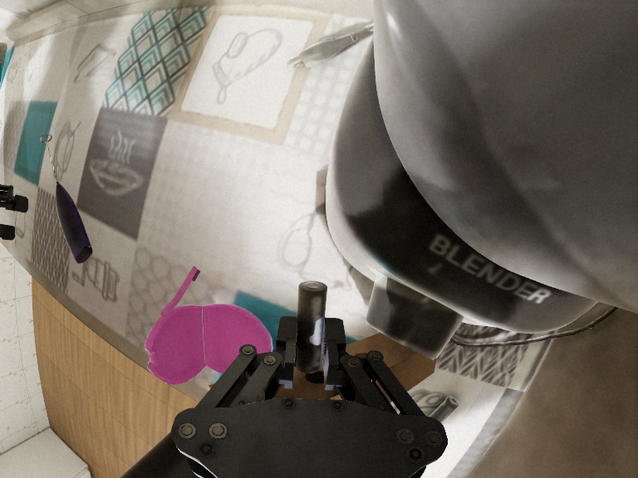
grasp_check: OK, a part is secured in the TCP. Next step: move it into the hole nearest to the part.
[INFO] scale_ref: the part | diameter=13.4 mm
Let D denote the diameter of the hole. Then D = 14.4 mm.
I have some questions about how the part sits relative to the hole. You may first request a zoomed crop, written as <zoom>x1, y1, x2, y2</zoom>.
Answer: <zoom>210, 270, 350, 410</zoom>
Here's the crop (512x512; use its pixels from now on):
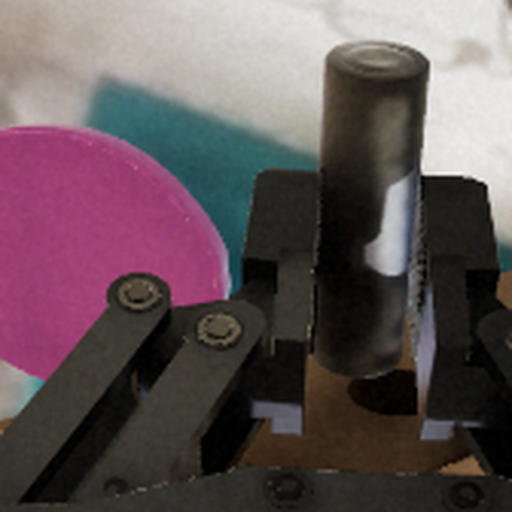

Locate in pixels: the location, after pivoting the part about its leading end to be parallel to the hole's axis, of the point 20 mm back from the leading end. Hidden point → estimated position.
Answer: x=363, y=233

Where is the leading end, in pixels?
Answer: x=356, y=358

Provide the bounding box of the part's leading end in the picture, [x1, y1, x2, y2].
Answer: [310, 331, 401, 386]

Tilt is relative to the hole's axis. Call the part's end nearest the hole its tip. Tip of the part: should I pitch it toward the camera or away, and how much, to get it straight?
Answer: Toward, 9°

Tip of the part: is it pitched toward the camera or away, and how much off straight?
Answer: Away, 9°

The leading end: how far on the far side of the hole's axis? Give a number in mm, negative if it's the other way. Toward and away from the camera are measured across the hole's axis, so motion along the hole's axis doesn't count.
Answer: -2.3

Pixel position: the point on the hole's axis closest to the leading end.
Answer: x=398, y=353

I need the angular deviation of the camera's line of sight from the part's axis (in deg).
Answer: 52

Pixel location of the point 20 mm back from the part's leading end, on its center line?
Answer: x=364, y=244

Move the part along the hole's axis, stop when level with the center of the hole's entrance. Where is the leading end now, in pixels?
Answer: x=354, y=396

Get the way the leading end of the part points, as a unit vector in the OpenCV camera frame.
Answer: [-0.07, 0.97, 0.24]
